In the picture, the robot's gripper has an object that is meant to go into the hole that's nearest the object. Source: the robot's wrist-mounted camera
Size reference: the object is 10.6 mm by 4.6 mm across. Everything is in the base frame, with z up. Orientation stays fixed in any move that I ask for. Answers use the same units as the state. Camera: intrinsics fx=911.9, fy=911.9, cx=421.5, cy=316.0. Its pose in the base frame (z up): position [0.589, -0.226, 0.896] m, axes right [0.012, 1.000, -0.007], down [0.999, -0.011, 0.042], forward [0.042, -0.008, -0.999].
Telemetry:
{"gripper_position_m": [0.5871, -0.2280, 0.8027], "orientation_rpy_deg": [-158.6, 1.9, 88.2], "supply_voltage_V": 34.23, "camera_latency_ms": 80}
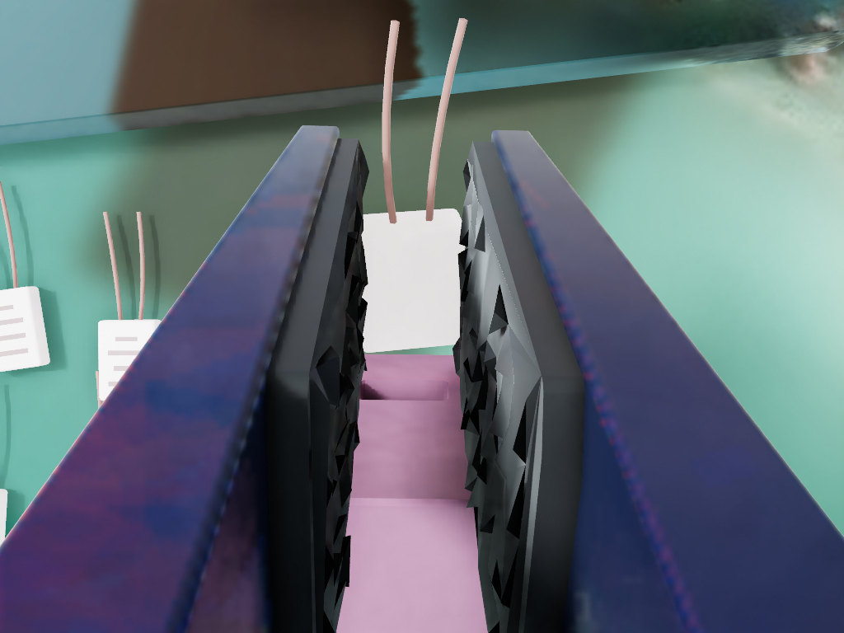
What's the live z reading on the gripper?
0.8027 m
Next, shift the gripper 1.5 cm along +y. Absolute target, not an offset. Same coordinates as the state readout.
[0.5871, -0.2130, 0.8027]
